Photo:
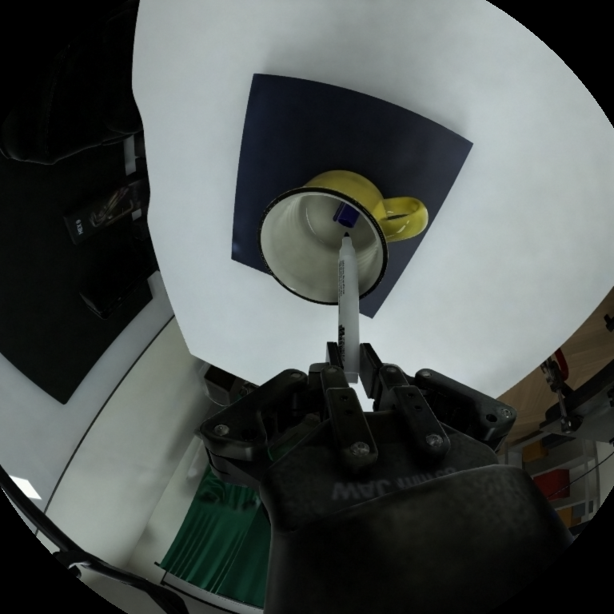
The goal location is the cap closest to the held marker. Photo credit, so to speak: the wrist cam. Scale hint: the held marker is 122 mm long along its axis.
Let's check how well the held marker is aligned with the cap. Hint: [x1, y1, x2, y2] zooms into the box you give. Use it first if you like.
[290, 170, 390, 270]
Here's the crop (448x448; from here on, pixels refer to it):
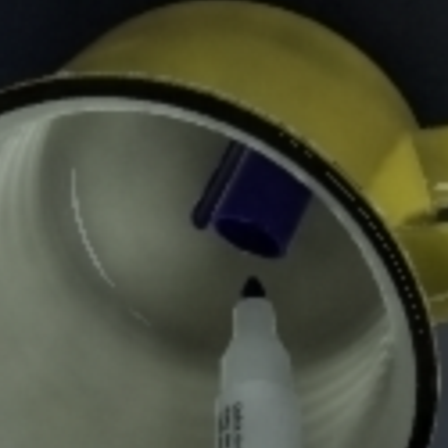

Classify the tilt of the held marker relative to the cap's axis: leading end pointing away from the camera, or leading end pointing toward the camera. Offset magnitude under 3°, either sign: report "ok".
away

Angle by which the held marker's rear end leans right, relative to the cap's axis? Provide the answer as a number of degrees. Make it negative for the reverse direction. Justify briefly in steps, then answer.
Leading end at (252, 277)
30 mm back along its center line: (257, 411)
If it were straight, that would be at (185, 415)
The difference has a component of 60.9 px right
At about 5.61 px/mm, that's 60.9 / 5.61 = 10.9 mm
Its rear end leans asin(10.9 / 30) = 21° that way, so its leading end points left
So: 21

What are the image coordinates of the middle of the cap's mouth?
(247, 237)

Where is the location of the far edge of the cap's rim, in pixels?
(242, 249)

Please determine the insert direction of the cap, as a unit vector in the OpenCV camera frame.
[0.44, -0.90, 0.01]

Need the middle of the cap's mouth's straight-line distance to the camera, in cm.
20.9 cm

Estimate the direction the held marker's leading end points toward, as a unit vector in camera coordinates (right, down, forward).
[0.05, -0.93, 0.37]

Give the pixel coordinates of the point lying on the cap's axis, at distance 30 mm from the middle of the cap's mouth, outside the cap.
(180, 375)

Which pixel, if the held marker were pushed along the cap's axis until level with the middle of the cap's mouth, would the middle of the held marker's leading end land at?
(264, 253)
